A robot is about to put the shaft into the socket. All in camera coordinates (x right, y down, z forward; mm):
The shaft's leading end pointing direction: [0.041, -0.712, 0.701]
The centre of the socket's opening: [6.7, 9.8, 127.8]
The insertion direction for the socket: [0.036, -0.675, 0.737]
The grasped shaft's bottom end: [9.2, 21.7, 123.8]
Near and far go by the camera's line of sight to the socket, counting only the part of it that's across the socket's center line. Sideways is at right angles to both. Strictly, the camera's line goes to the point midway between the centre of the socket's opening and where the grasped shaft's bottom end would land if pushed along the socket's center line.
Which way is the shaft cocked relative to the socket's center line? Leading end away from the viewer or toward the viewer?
Toward

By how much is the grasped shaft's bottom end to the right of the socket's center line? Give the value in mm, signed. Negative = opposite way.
2.6

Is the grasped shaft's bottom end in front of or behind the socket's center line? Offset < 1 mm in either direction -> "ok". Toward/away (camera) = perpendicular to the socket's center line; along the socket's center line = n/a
Behind

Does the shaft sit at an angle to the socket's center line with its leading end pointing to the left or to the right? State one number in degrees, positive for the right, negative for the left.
0.4
